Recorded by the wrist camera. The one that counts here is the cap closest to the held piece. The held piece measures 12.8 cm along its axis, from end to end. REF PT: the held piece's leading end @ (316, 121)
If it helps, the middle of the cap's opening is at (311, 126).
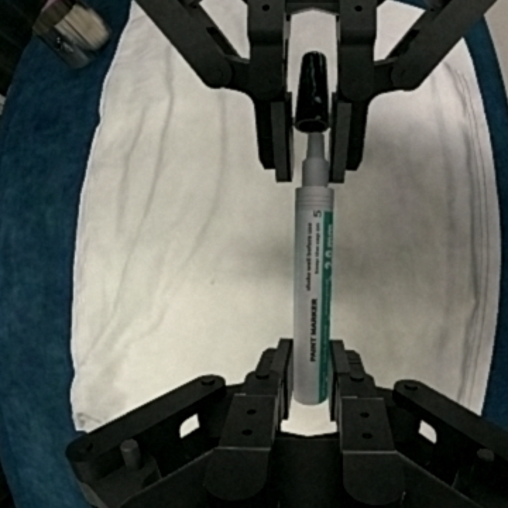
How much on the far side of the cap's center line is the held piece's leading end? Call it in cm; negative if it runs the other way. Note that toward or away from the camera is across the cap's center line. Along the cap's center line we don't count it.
-0.8

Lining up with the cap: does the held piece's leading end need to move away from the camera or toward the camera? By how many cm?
0.8 cm away

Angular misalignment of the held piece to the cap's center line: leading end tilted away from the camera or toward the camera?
toward

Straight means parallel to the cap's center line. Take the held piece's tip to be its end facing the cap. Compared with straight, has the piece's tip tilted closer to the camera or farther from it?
Closer to the camera.

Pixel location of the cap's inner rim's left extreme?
(298, 126)

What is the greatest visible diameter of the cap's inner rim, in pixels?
25

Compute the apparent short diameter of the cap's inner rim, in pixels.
11

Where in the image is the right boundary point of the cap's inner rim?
(324, 127)

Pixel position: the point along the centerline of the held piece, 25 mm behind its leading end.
(315, 174)

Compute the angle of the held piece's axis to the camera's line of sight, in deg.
70

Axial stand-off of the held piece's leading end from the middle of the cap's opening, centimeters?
0.1 cm

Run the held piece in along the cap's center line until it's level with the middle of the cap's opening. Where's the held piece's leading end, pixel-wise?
(316, 118)

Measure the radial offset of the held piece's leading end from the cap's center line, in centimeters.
0.8

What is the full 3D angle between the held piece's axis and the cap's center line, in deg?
9
